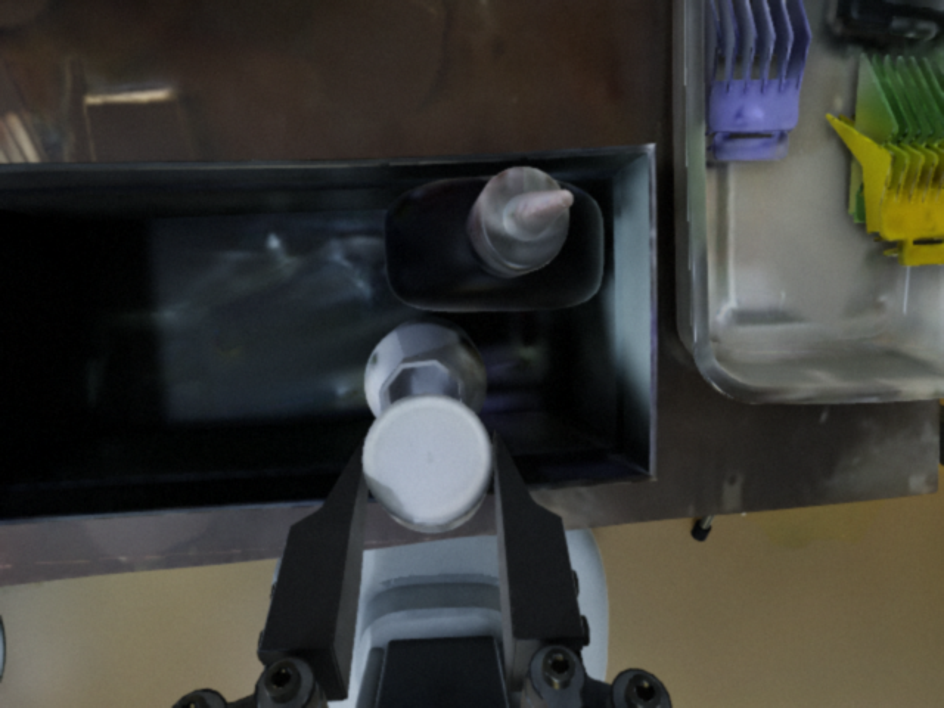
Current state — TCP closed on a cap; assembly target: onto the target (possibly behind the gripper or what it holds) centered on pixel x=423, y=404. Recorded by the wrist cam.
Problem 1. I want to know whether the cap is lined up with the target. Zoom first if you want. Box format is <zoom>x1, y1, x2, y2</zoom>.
<zoom>190, 310, 520, 640</zoom>
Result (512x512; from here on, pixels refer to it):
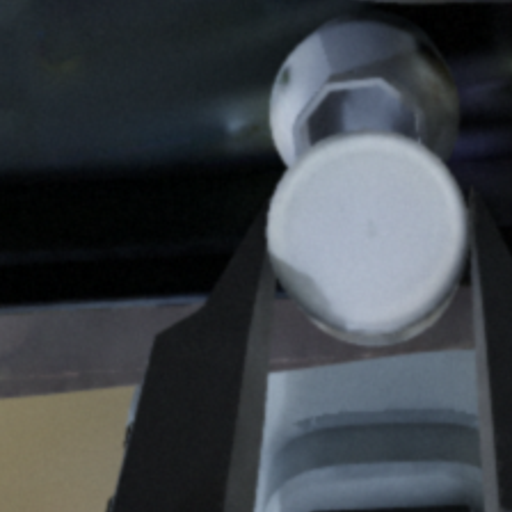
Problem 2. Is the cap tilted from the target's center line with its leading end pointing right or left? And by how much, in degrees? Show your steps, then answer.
Leading end at (373, 249)
10 mm back along its center line: (372, 239)
If it were straight, that would be at (372, 269)
The difference has a component of 0.0 px right
At about 6.12 px/mm, that's 0.0 / 6.12 = 0.0 mm
Its tail end leans asin(0.0 / 10) = 0° that way
So: 0 degrees
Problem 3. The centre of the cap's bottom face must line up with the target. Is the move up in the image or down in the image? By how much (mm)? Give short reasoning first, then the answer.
Leading end at (373, 249), target at (361, 146)
Gap along the axis ≈ 17.9 mm
Pushed straight on, it lands at (374, 220)
Its miss has a component of 73.7 px down in the image
Scale that way ≈ 5.04 px/mm
Offset = 73.7 / 5.04 = 14.6 mm
So: Up, 14.6 mm
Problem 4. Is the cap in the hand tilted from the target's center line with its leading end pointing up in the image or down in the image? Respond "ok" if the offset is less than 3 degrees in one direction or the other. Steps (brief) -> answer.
Leading end at (373, 249)
10 mm back along its center line: (372, 239)
If it were straight, that would be at (372, 269)
The difference has a component of 27.5 px up in the image
At about 5.92 px/mm, that's 27.5 / 5.92 = 4.6 mm
Its tail end leans asin(4.6 / 10) = 27° that way, so its leading end points down in the image
So: Down
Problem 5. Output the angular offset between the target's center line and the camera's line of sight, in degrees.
12 degrees
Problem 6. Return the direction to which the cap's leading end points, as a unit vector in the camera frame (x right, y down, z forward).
[-0.05, 0.36, 0.93]
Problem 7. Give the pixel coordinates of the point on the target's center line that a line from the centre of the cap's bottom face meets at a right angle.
(359, 167)
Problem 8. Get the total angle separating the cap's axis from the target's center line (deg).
28 degrees
